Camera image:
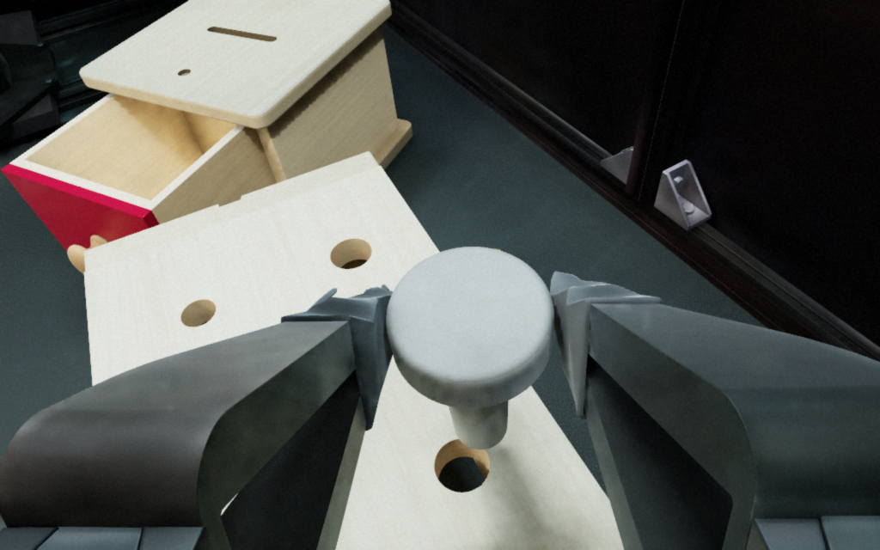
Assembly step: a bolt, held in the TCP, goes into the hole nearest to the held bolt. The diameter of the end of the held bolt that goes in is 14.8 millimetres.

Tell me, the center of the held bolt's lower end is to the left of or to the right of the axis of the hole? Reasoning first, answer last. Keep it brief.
Bottom at [480, 424], hole at [461, 464]
Gap along the axis ≈ 12.3 mm
Pushed straight in, it lands at [482, 444]
Its miss has a component of 22.2 px to the right
Scale that way ≈ 3.53 px/mm
Offset = 22.2 / 3.53 = 6.3 mm
So: Right
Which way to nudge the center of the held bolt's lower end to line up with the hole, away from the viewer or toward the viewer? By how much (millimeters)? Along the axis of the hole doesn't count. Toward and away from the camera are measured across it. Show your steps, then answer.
Bottom at [480, 424], hole at [461, 464]
Gap along the axis ≈ 12.3 mm
Pushed straight in, it lands at [482, 444]
Its miss has a component of 17.8 px away from the viewer
Scale that way ≈ 3.36 px/mm
Offset = 17.8 / 3.36 = 5.3 mm
So: Toward, 5.3 mm
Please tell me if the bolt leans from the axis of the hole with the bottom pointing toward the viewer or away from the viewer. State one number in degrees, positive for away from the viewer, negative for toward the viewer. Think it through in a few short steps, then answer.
If it were straight, the bolt would be seen about 27° from end-on
It's seen about 24° from end-on
Its rear end leans 27 - 24 = 3° toward the viewer, so its bottom points away from the viewer
So: 3
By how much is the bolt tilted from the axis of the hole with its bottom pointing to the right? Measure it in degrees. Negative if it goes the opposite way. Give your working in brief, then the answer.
Bottom at [480, 424]
50 mm back along its center line: [470, 321]
If it were straight, that would be at [472, 310]
The difference has a component of 3.5 px to the left
At about 4.86 px/mm, that's 3.5 / 4.86 = 0.7 mm
Its rear end leans asin(0.7 / 50) = 1° that way, so its bottom points to the right
So: 1
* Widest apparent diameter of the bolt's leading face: 53 px
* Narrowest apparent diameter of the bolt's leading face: 50 px
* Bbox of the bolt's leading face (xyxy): [454, 400, 507, 450]
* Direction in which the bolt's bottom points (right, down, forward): [0.10, 0.62, 0.78]
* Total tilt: 3 degrees
